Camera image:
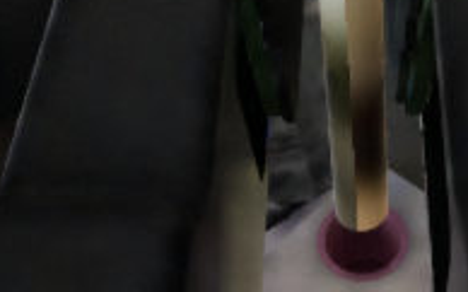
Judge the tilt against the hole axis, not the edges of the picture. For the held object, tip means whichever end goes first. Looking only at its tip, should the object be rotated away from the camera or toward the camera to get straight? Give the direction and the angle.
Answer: Away from the camera, 1.6°
